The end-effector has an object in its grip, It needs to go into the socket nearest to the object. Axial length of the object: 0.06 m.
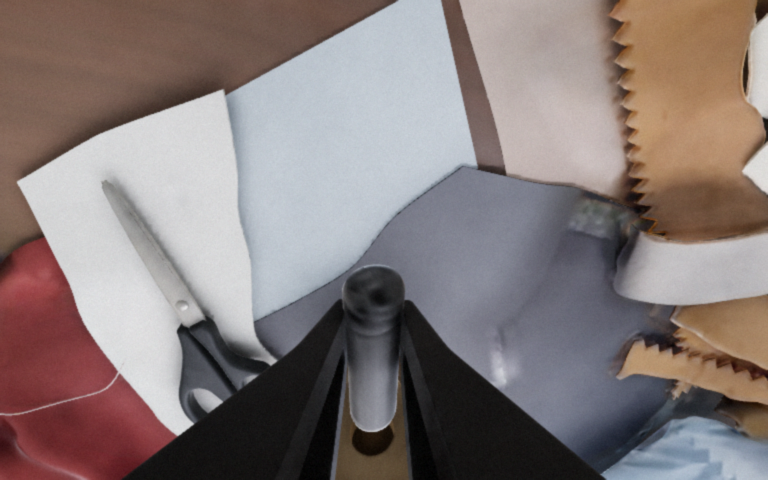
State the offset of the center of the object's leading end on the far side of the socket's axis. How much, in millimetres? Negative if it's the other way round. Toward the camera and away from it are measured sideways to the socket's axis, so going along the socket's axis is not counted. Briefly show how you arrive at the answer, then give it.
Leading end at (372, 415), socket at (372, 430)
Gap along the axis ≈ 32.0 mm
Pushed straight in, it lands at (374, 440)
Its miss has a component of 9.9 px nearer to the camera
Scale that way ≈ 2.59 px/mm
Offset = 9.9 / 2.59 = 3.8 mm
Answer: -3.8
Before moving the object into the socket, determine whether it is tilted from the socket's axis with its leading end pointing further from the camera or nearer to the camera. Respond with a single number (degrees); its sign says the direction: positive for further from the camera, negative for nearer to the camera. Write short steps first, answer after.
If it were straight, the object would be seen about 18° from end-on
It's seen about 34° from end-on
Its rear end leans 34 - 18 = 16° further from the camera, so its leading end points nearer to the camera
Answer: -16
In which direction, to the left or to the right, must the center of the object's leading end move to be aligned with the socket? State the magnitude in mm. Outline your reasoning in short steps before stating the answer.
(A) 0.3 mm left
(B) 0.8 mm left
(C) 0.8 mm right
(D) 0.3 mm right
Leading end at (372, 415), socket at (372, 430)
Gap along the axis ≈ 32.0 mm
Pushed straight in, it lands at (374, 440)
Its miss has a component of 1.9 px to the right
Scale that way ≈ 2.38 px/mm
Offset = 1.9 / 2.38 = 0.8 mm
Answer: B
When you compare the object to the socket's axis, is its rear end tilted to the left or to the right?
right
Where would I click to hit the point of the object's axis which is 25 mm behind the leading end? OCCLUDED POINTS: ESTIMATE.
(372, 366)
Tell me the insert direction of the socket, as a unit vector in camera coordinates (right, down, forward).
[0.01, 0.68, 0.73]
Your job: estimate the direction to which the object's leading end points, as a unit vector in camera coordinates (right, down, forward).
[-0.01, 0.86, 0.51]
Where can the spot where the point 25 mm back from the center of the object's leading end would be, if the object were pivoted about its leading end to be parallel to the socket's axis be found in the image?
(369, 387)
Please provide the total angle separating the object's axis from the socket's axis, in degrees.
16
